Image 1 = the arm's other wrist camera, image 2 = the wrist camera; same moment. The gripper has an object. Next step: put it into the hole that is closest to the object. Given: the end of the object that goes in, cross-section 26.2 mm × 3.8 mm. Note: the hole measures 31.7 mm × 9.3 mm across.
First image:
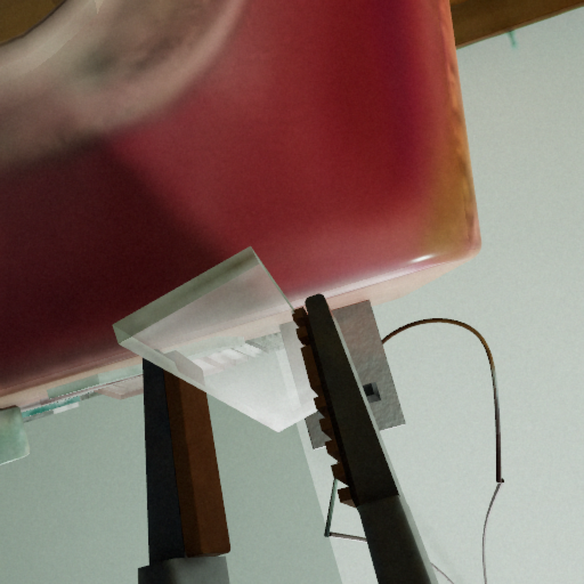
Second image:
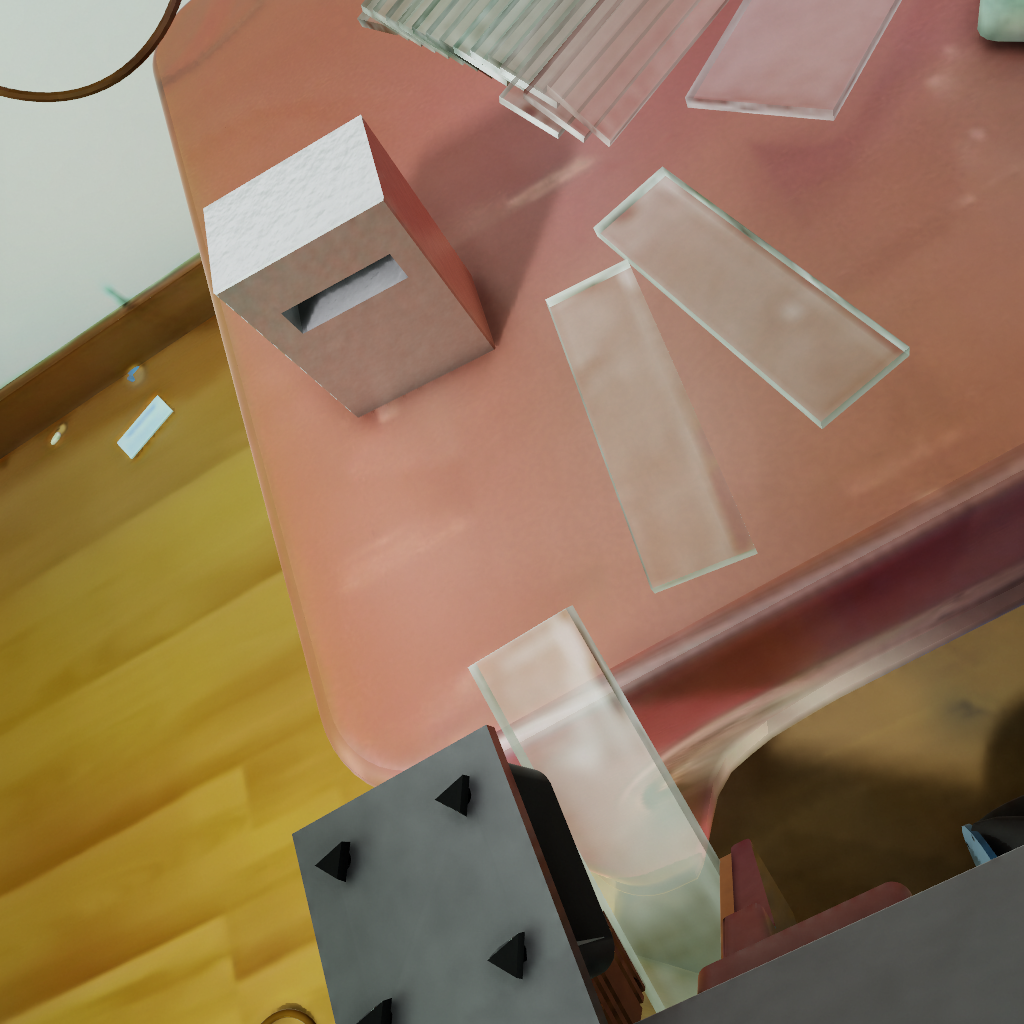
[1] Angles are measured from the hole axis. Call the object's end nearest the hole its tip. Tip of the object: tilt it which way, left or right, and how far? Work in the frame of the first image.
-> 13° to the left
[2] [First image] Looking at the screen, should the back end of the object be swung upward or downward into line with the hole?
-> downward
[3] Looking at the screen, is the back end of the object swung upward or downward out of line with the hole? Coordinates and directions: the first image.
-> upward
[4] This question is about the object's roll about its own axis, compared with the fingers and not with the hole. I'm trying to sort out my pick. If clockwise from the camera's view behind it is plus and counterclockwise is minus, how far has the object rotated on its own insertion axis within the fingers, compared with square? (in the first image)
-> -12°
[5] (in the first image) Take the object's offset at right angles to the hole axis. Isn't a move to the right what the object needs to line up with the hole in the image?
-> Yes
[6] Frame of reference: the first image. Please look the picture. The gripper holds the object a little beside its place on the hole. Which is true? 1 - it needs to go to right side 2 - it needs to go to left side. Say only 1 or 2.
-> 1
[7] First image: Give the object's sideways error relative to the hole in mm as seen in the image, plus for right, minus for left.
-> -18.1 mm
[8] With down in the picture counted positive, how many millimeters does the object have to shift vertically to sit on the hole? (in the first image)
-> 9.1 mm
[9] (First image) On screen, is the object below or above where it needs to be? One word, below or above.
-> above
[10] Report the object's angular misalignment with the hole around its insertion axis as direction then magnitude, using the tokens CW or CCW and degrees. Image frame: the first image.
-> CCW 13
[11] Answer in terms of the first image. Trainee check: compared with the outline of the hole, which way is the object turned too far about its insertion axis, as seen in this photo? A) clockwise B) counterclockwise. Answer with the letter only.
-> B
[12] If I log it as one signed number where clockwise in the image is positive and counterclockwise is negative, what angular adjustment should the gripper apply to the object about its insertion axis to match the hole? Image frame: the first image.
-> 13°
